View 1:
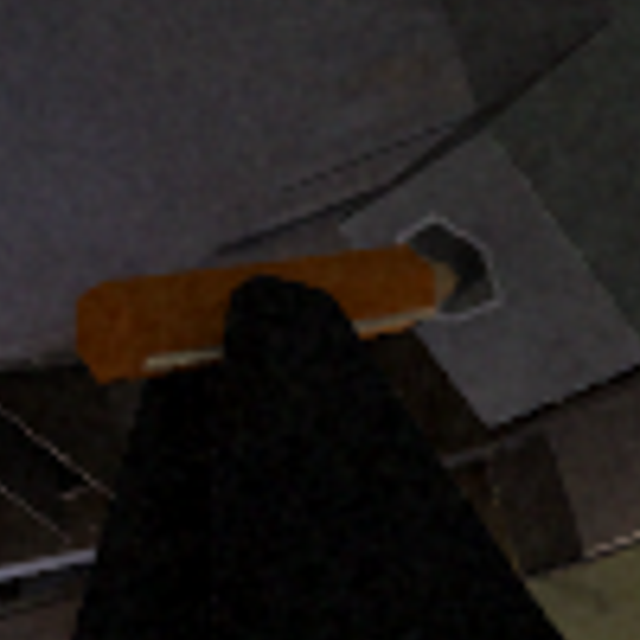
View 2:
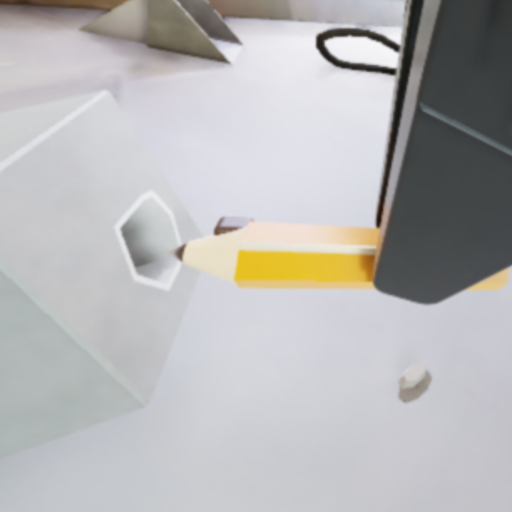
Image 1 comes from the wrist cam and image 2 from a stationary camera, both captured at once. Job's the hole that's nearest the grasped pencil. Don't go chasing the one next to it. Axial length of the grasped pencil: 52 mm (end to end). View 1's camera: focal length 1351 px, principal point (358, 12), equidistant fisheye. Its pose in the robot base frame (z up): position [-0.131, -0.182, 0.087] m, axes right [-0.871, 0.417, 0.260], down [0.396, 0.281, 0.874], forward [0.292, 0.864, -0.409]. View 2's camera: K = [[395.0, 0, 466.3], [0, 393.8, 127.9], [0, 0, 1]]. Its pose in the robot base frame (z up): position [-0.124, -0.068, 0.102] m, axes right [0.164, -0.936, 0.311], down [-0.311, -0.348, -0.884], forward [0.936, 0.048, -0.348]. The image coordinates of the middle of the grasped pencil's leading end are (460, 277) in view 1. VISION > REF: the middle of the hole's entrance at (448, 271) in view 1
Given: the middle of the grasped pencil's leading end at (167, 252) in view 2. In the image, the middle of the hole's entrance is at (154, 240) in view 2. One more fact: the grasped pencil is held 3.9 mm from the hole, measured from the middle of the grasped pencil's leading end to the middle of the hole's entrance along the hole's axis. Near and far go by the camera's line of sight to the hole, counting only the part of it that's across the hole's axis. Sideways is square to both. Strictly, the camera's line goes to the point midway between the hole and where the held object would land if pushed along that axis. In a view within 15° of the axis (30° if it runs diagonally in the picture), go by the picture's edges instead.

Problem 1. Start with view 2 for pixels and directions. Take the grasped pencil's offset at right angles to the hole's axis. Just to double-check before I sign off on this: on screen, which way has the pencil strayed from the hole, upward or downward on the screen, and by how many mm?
Downward, 2.3 mm
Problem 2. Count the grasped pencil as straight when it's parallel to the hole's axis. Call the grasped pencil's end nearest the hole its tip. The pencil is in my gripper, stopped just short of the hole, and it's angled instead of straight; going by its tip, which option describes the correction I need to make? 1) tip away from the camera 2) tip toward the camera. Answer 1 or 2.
1
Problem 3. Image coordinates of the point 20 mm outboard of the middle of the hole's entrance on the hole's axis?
(287, 201)
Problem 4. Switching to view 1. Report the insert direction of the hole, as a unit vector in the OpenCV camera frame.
[0.56, -0.35, 0.75]
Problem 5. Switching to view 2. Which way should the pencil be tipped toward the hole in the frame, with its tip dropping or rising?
dropping
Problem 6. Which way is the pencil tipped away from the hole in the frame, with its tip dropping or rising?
rising
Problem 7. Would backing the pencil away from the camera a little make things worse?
No
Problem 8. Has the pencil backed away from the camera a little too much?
No
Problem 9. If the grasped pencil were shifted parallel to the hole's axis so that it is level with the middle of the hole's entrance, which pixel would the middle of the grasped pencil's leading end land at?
(137, 260)
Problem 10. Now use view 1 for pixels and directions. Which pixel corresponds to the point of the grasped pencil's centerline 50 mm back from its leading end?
(118, 330)
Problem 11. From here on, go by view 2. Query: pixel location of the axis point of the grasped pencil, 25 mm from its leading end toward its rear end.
(346, 257)
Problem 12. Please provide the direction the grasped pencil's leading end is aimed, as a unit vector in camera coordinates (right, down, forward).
[-0.95, -0.13, -0.29]
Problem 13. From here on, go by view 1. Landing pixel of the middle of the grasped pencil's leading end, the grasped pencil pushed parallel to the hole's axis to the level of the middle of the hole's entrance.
(477, 261)
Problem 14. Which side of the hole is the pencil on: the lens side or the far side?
the lens side
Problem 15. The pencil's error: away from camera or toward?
Toward the camera.
